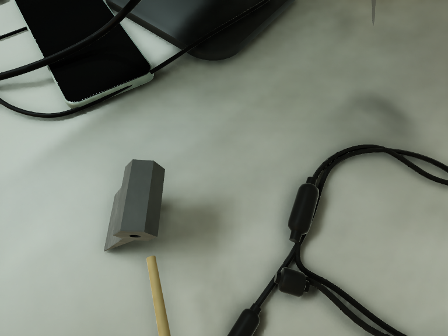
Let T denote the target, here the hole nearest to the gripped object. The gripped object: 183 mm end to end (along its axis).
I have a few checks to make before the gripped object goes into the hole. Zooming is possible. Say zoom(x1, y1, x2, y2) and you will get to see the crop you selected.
zoom(100, 200, 210, 310)
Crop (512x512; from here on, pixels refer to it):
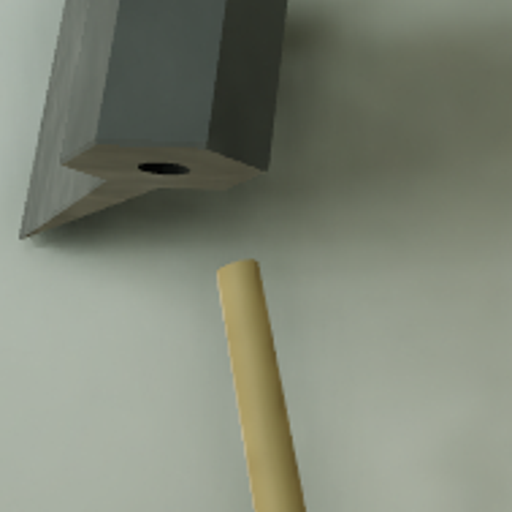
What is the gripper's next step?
Swing the gripped object's back end 15.7° left and 11.0° away from the camera, pivoting on its leading end. Move the gripped object 8.7 mm left and 2.4 mm toward the camera. Then guide it straight in.
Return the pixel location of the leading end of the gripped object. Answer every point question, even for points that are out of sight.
(237, 268)
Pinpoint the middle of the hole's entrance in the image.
(164, 168)
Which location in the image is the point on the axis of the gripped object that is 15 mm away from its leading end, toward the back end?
(263, 415)
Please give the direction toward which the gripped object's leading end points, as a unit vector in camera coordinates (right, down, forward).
[-0.31, -0.79, 0.52]
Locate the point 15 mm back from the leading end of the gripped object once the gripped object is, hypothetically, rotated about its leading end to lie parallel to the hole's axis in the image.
(218, 425)
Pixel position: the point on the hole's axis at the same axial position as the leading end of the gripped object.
(150, 260)
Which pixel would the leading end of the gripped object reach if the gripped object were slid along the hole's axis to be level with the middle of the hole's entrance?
(248, 179)
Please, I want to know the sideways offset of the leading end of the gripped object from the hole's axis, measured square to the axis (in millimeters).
9.0 mm
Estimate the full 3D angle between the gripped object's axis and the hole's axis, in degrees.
19.0°
